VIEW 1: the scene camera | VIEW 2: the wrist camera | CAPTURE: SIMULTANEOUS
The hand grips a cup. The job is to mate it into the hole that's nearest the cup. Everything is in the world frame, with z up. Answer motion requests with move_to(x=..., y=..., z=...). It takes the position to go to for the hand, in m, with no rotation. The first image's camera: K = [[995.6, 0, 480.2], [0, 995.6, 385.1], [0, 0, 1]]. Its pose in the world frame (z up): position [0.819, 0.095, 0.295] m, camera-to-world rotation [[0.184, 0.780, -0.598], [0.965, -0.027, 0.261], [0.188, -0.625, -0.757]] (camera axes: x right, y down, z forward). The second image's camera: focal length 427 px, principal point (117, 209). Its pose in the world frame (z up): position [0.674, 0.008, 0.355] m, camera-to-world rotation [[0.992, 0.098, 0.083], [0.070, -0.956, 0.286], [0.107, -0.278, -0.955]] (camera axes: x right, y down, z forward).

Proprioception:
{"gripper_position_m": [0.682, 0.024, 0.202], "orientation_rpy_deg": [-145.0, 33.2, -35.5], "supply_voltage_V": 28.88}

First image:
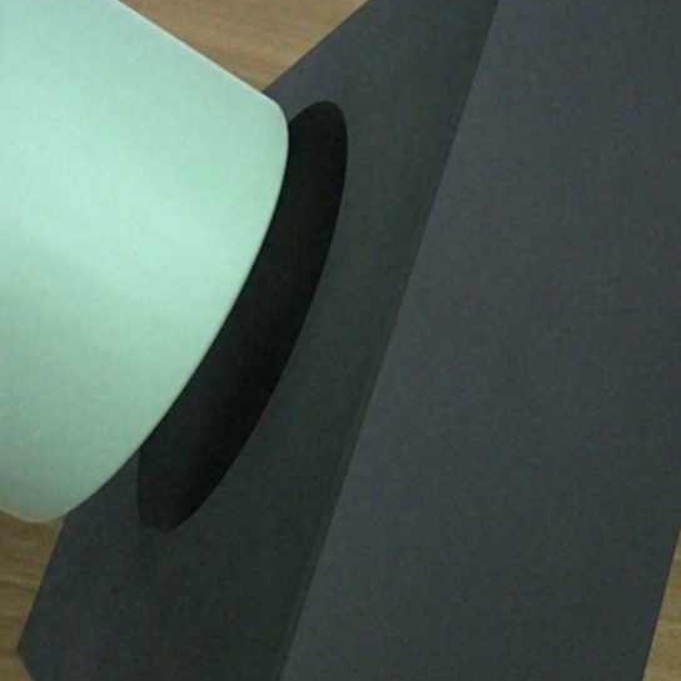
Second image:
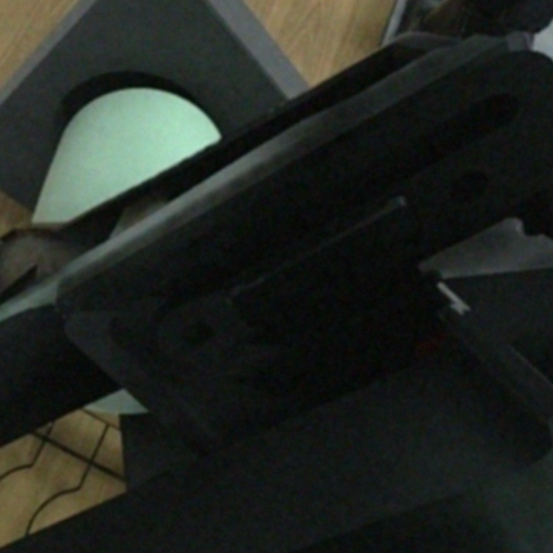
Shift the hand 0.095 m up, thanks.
move_to(x=0.682, y=0.024, z=0.297)
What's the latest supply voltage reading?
28.88 V
